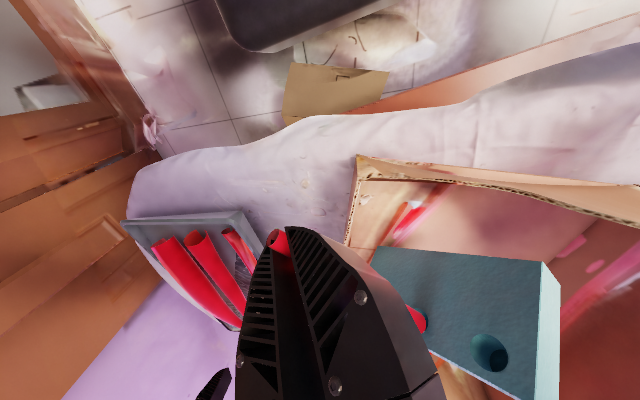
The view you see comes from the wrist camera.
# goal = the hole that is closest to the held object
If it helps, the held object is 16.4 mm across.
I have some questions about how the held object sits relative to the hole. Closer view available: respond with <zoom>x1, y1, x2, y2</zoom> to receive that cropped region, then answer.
<zoom>400, 280, 500, 380</zoom>
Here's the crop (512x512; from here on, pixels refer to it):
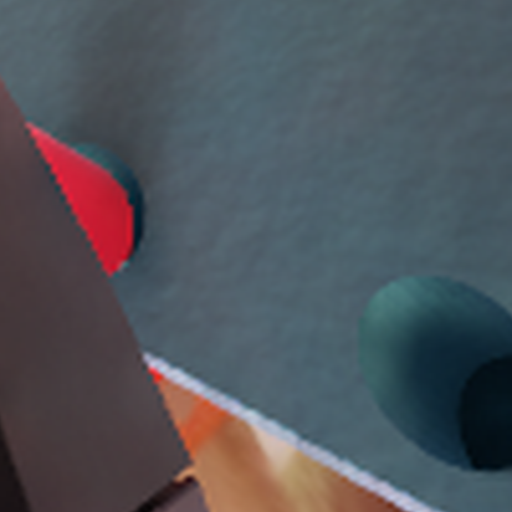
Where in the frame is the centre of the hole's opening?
(86, 208)
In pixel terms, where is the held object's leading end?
(76, 218)
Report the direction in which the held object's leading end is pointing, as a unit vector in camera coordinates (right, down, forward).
[0.69, 0.57, 0.45]
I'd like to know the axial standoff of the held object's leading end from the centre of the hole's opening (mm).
3.9 mm
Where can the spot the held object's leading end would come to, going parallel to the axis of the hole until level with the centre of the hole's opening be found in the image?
(91, 228)
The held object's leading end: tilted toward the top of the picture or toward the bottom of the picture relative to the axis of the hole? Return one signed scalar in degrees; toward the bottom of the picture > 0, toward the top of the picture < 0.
-2
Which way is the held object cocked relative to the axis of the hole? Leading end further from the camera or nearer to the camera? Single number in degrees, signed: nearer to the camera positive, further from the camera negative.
-8
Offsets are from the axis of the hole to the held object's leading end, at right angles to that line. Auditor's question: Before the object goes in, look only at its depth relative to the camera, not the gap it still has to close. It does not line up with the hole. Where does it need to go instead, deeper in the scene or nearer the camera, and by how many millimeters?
Deeper in the scene, 2.1 mm
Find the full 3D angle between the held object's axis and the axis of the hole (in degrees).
8°
